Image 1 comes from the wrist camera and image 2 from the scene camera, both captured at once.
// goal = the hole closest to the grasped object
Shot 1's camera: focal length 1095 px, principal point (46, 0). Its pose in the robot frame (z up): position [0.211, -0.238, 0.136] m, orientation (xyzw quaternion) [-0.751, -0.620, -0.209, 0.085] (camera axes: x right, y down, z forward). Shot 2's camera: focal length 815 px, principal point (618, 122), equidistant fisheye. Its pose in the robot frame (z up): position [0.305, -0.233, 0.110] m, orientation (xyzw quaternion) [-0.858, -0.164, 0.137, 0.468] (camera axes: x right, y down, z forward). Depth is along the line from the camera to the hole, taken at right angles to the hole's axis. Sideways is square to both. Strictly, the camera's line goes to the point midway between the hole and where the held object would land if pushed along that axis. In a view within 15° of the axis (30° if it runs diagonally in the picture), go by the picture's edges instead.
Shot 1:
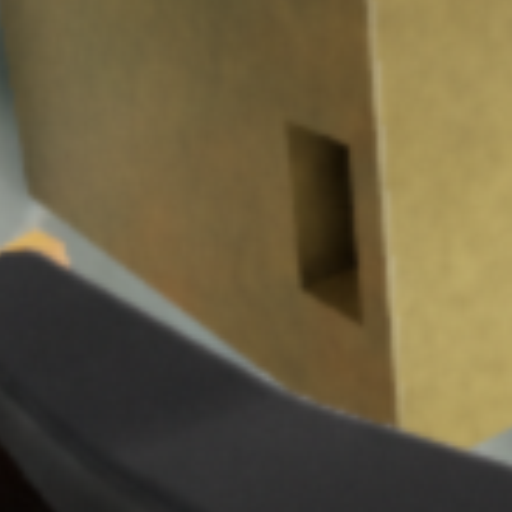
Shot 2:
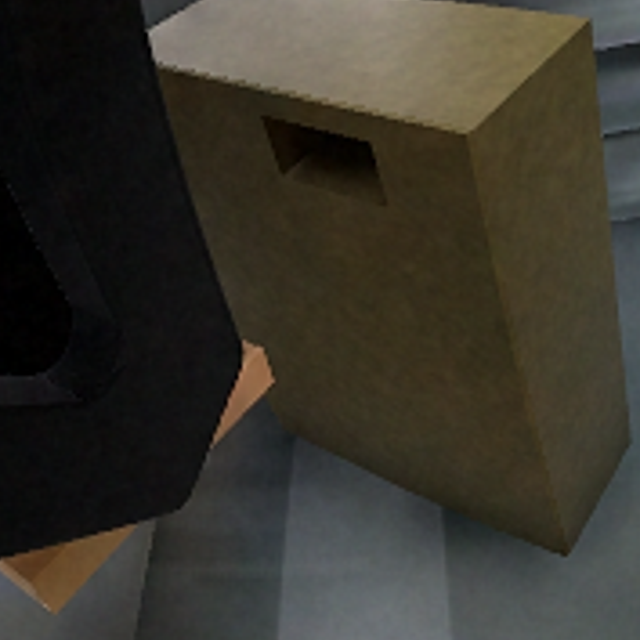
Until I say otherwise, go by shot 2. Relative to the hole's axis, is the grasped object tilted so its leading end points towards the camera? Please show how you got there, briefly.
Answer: If it were straight, the grasped object would be seen about 71° from end-on
It's seen about 61° from end-on
Its rear end leans 71 - 61 = 10° towards the camera, so its leading end points away from the camera
=> No
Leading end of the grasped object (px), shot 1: (65, 299)
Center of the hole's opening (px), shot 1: (323, 221)
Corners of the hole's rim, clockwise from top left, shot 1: (284, 119), (348, 144), (363, 327), (300, 289)
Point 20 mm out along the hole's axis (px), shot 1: (103, 302)
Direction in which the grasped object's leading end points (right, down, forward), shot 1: [0.80, -0.35, 0.49]
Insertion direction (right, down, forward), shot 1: [0.90, -0.22, 0.39]
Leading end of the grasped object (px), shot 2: (221, 348)
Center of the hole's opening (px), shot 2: (322, 160)
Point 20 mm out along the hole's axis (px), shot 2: (180, 285)
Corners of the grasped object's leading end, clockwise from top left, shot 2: (173, 315), (263, 348), (274, 381), (185, 347)
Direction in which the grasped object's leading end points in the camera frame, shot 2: [0.31, -0.39, 0.87]
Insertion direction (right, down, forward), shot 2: [0.41, -0.51, 0.76]
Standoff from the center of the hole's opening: 20.3 mm
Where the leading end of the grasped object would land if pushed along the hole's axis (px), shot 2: (355, 217)
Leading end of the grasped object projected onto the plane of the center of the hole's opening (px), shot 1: (276, 222)

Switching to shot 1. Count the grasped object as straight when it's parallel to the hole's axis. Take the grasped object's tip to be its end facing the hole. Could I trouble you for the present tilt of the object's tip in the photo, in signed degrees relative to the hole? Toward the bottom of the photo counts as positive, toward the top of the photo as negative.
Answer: -10°

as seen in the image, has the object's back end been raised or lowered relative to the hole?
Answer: it's been lowered.
